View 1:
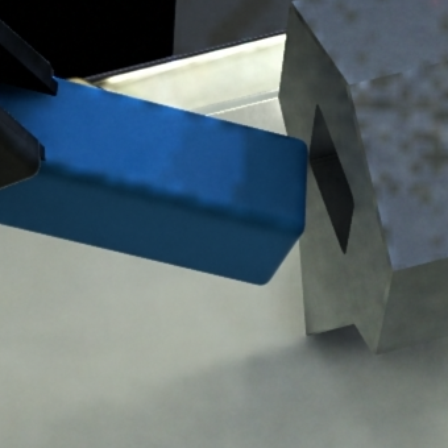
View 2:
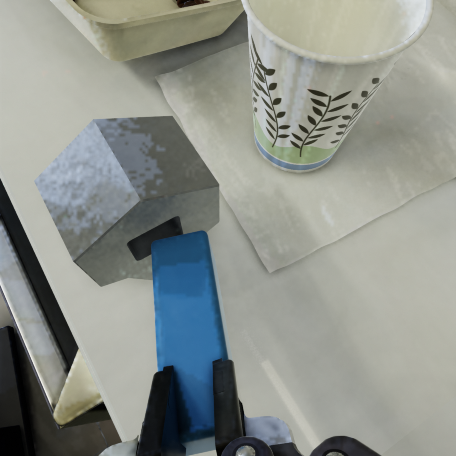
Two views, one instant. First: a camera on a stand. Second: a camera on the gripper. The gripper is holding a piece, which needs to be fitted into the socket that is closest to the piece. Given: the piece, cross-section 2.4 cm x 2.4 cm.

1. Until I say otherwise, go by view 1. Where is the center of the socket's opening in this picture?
(331, 179)

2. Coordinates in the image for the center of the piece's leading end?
(289, 215)

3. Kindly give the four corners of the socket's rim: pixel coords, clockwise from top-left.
(316, 99), (355, 201), (344, 258), (308, 159)

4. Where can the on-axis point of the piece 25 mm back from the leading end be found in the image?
(175, 187)

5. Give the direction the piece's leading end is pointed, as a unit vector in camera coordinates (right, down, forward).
[0.93, 0.22, 0.29]

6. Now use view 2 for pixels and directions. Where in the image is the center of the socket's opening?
(157, 239)

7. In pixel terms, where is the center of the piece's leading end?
(184, 249)

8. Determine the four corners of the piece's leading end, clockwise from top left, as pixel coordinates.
(149, 239), (205, 227), (214, 258), (164, 269)

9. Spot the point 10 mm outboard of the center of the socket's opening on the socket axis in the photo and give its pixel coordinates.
(167, 257)

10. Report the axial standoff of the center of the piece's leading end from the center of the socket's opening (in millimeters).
12.0

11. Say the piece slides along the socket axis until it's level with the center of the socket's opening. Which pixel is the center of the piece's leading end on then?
(171, 227)

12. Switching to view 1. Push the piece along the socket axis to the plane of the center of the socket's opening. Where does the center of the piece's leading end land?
(344, 201)

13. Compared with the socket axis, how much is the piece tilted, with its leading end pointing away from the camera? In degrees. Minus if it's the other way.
6

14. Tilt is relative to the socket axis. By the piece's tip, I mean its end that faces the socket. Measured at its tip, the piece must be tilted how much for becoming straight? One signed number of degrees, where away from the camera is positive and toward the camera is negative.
-6°

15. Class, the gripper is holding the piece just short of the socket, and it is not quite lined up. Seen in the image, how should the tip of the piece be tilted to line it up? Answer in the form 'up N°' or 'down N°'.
up 27°

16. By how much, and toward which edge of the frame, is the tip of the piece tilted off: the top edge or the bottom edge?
27° toward the bottom edge

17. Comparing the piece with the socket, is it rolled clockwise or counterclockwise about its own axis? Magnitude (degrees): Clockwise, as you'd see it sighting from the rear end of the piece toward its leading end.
3° counterclockwise

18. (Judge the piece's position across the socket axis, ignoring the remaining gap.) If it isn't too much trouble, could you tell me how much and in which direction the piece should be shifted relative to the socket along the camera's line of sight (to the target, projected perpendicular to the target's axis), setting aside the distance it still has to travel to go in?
7.0 mm away from the camera

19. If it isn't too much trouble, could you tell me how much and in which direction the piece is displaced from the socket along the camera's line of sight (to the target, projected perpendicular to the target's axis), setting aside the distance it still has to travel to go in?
7.0 mm toward the camera
